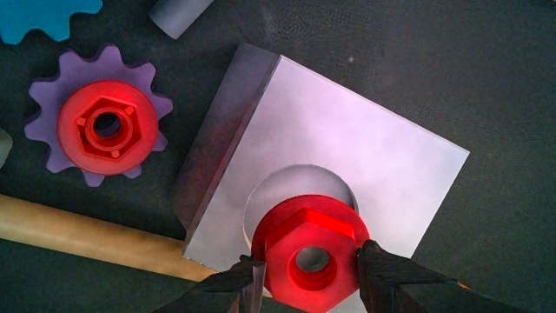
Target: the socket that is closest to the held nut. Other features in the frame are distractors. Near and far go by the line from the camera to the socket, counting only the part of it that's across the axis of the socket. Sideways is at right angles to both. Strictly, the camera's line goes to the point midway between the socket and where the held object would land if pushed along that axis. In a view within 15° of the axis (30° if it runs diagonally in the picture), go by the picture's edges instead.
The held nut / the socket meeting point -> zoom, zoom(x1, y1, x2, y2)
zoom(200, 83, 430, 313)
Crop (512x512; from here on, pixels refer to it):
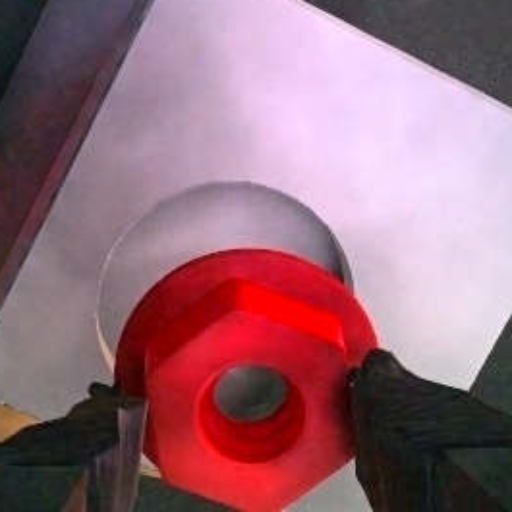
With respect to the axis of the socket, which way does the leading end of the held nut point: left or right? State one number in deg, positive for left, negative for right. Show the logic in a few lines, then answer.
Leading end at (247, 373)
10 mm back along its center line: (250, 405)
If it were straight, that would be at (258, 403)
The difference has a component of 8.0 px left
At about 8.22 px/mm, that's 8.0 / 8.22 = 1.0 mm
Its back end leans asin(1.0 / 10) = 6° that way, so its leading end points right
Final answer: -6
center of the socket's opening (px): (226, 308)
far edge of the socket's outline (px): (269, 422)
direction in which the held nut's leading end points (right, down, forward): [0.02, -0.22, 0.98]
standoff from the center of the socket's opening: 26.1 mm
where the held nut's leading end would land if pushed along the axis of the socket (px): (223, 311)
